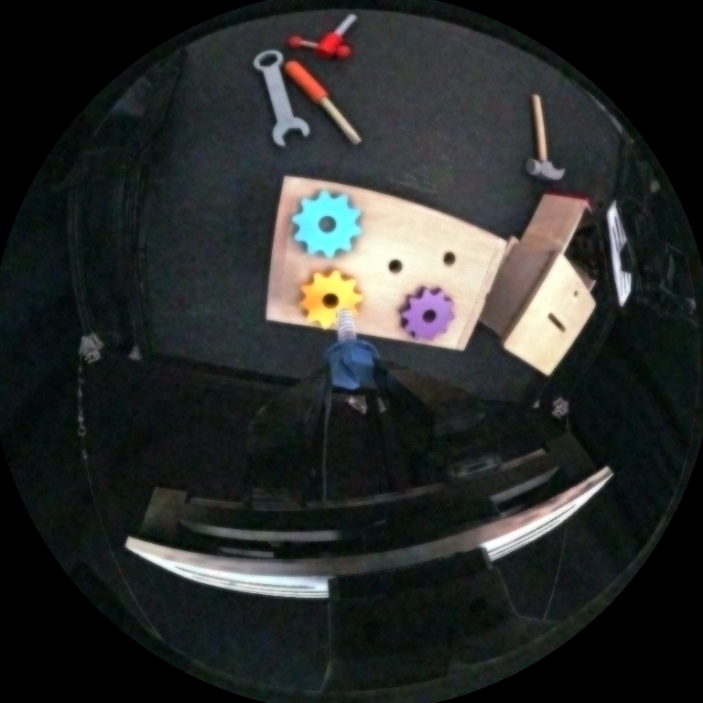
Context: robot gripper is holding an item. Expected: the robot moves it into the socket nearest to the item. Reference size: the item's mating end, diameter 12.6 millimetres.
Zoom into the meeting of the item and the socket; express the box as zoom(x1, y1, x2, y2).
zoom(300, 270, 400, 370)
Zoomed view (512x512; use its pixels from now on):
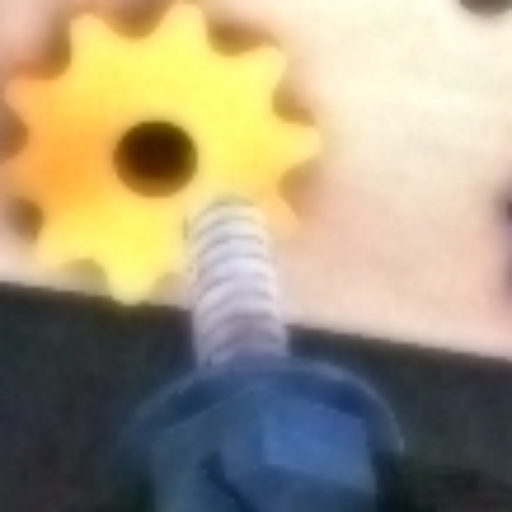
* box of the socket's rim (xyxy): [114, 121, 197, 198]
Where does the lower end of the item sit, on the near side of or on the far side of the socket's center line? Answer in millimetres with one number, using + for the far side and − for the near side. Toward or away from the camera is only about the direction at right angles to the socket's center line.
1.1
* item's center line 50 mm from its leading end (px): (255, 482)
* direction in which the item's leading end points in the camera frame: [-0.10, -0.72, 0.69]
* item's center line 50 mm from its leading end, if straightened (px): (244, 403)
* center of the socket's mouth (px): (155, 160)
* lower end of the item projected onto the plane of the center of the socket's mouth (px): (212, 162)
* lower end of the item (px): (220, 221)
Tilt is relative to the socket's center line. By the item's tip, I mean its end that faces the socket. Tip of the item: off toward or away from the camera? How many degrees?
Toward, 13.6°
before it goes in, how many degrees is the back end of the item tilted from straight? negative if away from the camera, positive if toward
-13.6°
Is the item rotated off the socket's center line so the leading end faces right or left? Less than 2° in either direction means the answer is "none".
none
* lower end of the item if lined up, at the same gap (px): (156, 219)
